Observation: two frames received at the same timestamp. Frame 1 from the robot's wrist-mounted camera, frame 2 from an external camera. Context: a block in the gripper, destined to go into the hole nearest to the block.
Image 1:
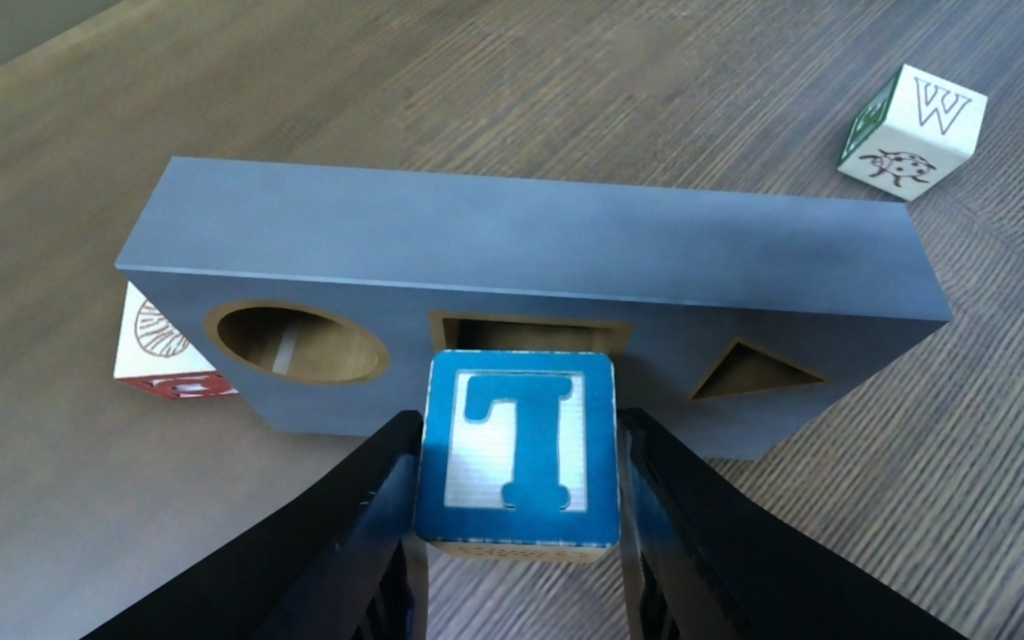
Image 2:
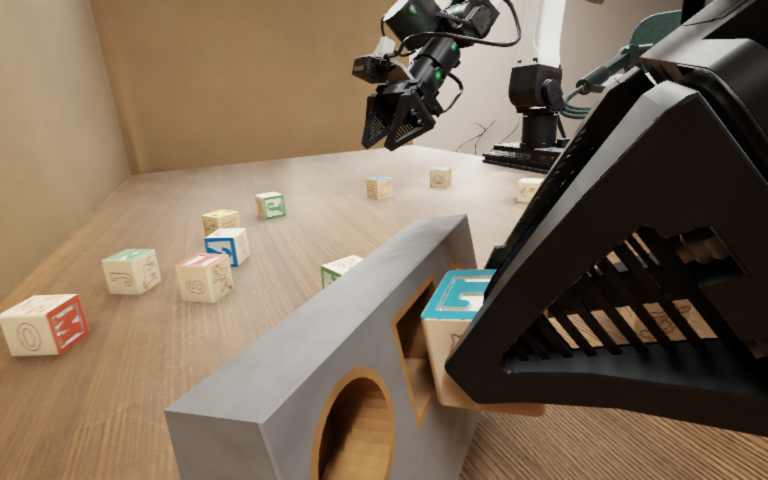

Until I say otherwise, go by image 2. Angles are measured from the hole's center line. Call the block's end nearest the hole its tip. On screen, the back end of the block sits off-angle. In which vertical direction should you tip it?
Up
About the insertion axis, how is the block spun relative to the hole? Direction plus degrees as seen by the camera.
CCW 4.6°
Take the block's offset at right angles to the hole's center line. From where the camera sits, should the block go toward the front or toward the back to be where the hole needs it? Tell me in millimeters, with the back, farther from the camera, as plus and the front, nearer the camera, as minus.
+2.3 mm
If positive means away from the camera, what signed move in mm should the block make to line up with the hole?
+2.3 mm
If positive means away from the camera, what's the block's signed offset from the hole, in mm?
-2.3 mm
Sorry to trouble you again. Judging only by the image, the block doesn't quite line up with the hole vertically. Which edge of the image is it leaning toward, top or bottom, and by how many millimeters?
Top, 3.5 mm
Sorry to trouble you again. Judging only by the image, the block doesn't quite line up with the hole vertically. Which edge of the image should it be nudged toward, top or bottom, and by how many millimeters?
Bottom, 3.5 mm
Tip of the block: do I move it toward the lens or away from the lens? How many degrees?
Away from the lens, 2.3°
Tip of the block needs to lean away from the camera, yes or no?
Yes
